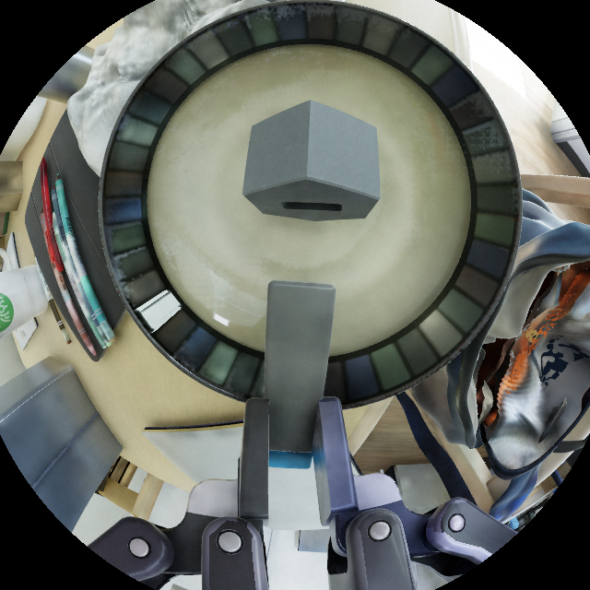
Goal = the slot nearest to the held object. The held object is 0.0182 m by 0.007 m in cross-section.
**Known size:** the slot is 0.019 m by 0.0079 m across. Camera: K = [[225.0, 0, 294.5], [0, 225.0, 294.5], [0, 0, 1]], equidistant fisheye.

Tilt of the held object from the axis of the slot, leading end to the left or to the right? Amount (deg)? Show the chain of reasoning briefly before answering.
Leading end at (302, 281)
50 mm back along its center line: (290, 427)
If it were straight, that would be at (292, 432)
The difference has a component of 1.8 px to the left
At about 2.93 px/mm, that's 1.8 / 2.93 = 0.6 mm
Its back end leans asin(0.6 / 50) = 1° that way, so its leading end points to the right
Final answer: Right, 1°
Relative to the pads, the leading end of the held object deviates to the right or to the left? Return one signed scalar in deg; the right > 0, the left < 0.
0
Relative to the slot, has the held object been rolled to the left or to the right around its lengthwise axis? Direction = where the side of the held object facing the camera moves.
Right
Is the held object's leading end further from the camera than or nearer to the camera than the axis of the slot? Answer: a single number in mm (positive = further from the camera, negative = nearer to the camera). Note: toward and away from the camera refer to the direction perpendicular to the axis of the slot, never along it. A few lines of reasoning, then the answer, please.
Leading end at (302, 281), slot at (312, 206)
Gap along the axis ≈ 23.6 mm
Pushed straight in, it lands at (307, 197)
Its miss has a component of 8.5 px nearer to the camera
Scale that way ≈ 1.01 px/mm
Offset = 8.5 / 1.01 = 8.4 mm
Final answer: -8.4
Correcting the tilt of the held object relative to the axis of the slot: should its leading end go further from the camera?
Yes
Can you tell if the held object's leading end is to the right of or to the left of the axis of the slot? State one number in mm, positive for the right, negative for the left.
-1.5
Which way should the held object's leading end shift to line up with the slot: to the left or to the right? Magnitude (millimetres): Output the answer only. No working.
Right, 1.5 mm
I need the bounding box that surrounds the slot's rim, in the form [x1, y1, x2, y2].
[279, 202, 343, 211]
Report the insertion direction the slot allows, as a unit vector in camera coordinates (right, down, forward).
[0.06, -0.99, -0.11]
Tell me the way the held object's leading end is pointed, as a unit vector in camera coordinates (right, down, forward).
[0.07, -0.98, -0.16]
